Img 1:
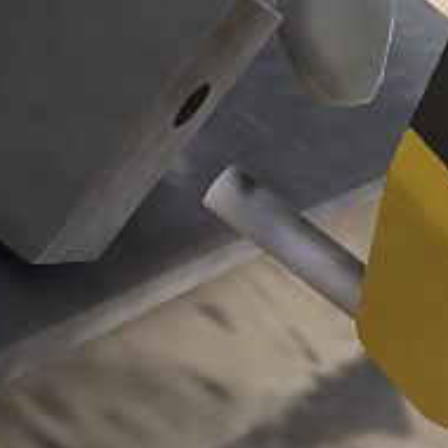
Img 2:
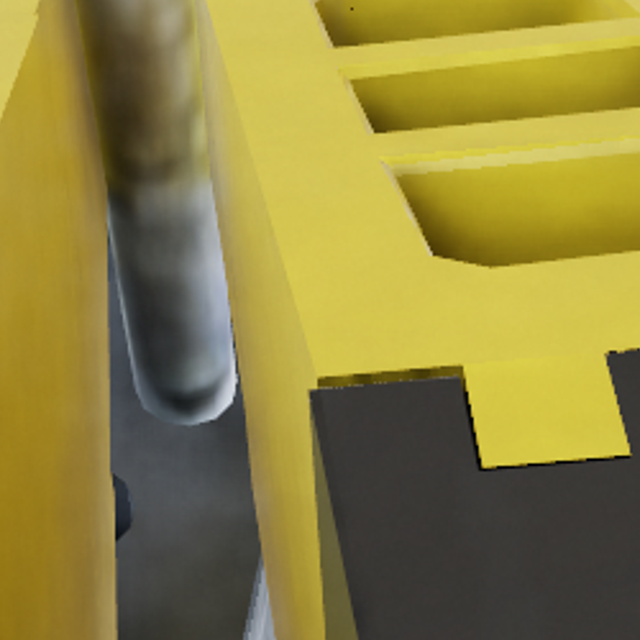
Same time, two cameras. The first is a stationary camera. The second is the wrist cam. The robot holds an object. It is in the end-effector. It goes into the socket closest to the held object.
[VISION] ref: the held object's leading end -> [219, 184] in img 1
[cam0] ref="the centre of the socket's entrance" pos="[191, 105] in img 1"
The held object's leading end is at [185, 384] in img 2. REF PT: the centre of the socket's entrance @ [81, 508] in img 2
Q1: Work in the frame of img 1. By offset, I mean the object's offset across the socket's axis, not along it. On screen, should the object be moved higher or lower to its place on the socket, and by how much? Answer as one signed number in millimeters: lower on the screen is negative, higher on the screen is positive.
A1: +5.0 mm

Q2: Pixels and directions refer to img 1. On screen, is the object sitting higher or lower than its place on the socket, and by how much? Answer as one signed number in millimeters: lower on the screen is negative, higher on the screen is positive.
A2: -5.0 mm

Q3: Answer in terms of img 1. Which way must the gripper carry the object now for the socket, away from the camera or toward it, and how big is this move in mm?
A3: Away from the camera, 5.9 mm.

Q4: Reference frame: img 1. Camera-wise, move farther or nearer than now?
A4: Farther

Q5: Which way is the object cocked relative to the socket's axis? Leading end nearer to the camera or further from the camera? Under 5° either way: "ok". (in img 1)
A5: ok
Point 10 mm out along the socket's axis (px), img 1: [260, 159]
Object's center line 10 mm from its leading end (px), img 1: [291, 239]
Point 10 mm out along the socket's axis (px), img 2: [65, 424]
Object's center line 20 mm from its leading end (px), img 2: [158, 181]
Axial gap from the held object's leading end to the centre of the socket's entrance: 9.4 mm
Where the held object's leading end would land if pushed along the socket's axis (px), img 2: [194, 465]
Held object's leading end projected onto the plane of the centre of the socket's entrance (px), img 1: [152, 131]
